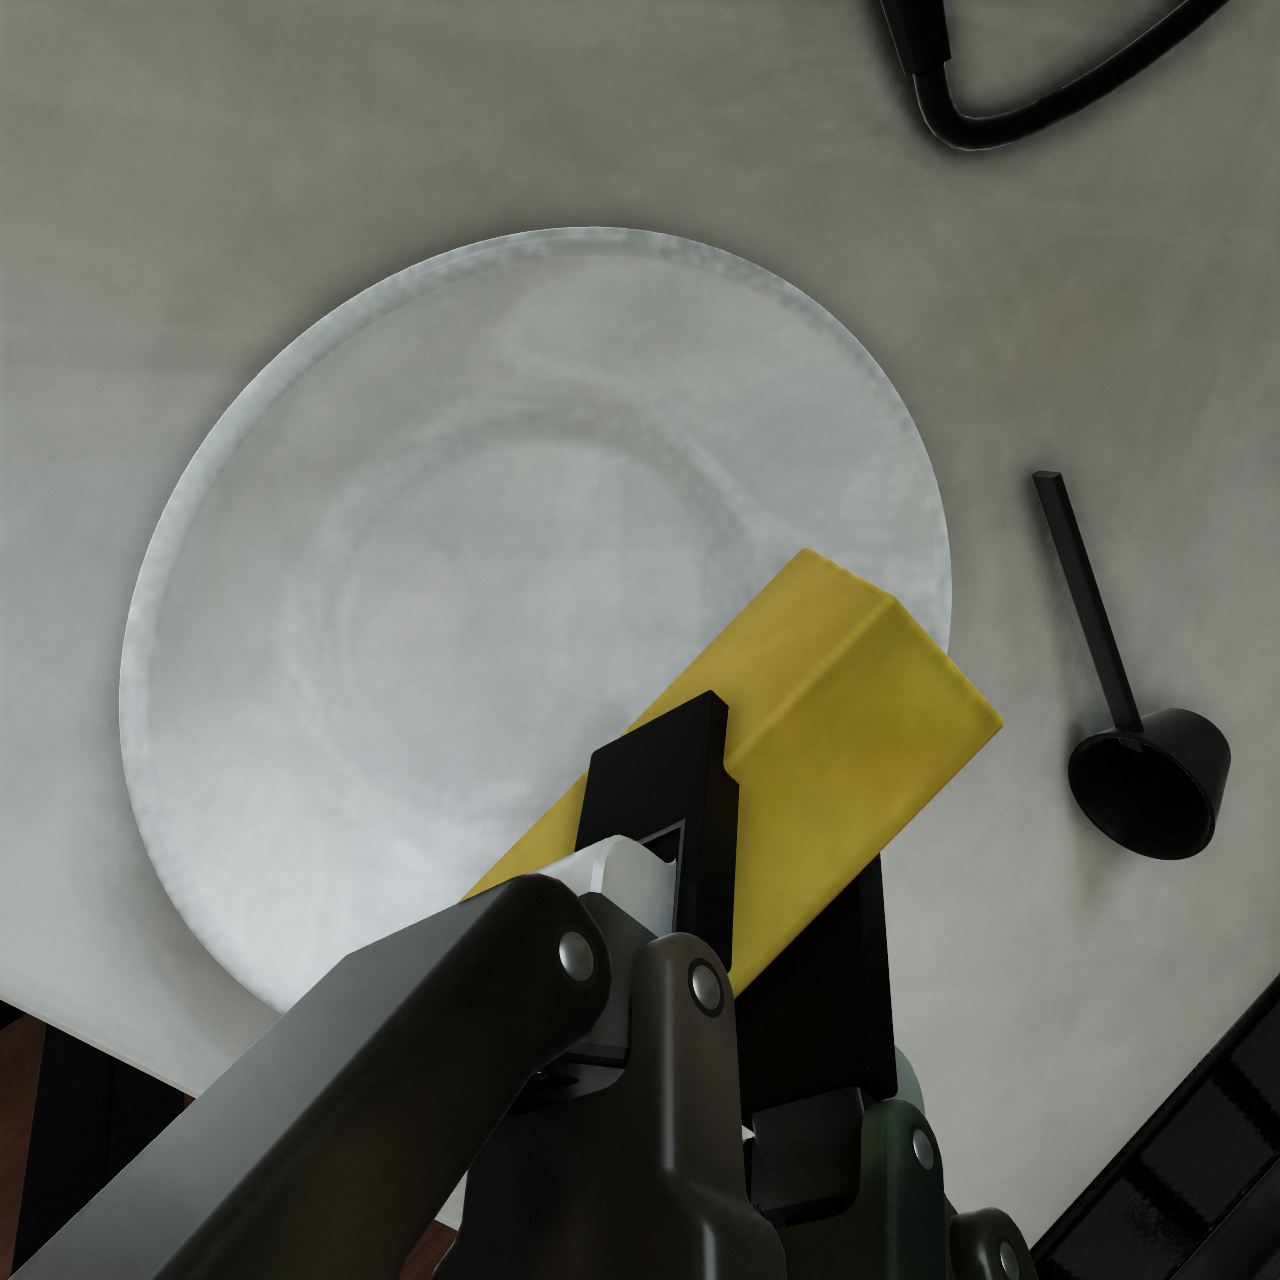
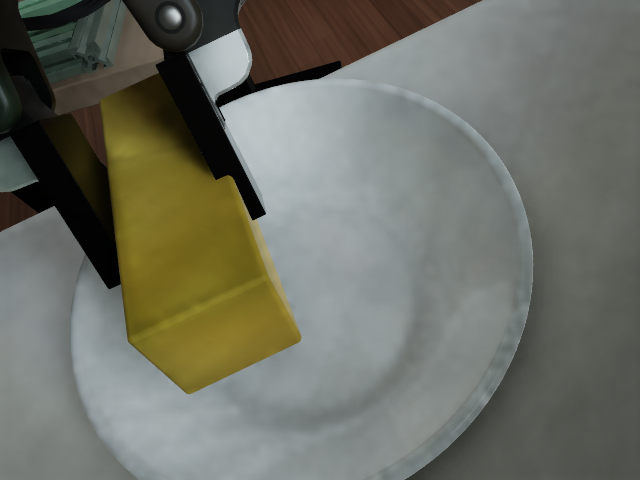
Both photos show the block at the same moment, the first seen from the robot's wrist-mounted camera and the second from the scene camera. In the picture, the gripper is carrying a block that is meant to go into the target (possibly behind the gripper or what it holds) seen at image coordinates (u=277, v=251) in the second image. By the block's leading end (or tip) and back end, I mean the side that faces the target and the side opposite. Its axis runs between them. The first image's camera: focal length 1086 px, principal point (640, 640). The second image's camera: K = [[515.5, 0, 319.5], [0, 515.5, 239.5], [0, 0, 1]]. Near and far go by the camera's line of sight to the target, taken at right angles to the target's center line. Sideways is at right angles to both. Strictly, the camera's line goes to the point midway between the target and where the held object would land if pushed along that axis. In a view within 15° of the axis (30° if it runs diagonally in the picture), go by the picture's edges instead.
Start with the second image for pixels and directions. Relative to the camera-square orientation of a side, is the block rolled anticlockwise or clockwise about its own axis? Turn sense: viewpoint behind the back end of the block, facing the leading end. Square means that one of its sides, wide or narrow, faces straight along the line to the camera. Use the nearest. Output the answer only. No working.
clockwise
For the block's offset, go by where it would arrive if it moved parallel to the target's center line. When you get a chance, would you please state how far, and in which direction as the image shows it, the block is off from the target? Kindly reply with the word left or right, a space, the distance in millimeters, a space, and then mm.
left 12.5 mm
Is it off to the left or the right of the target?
left
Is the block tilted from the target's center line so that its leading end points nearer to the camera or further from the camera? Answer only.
nearer
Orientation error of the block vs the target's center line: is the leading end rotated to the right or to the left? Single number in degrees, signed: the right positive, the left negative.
-3
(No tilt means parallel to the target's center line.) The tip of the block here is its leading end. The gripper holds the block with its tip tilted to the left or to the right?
The tip is tilted to the left.
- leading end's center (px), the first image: (667, 799)
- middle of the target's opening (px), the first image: (600, 691)
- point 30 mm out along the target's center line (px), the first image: (679, 772)
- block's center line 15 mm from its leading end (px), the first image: (702, 849)
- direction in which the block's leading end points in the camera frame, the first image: [-0.31, -0.33, 0.89]
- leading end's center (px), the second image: (208, 238)
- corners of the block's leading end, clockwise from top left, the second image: (143, 165), (223, 129), (304, 343), (187, 397)
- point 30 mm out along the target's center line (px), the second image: (234, 189)
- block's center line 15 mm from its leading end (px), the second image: (183, 203)
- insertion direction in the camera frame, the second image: [0.27, 0.51, 0.81]
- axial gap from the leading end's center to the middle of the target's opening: 12.5 mm
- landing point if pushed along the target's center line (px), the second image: (228, 260)
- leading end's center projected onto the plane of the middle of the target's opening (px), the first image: (636, 765)
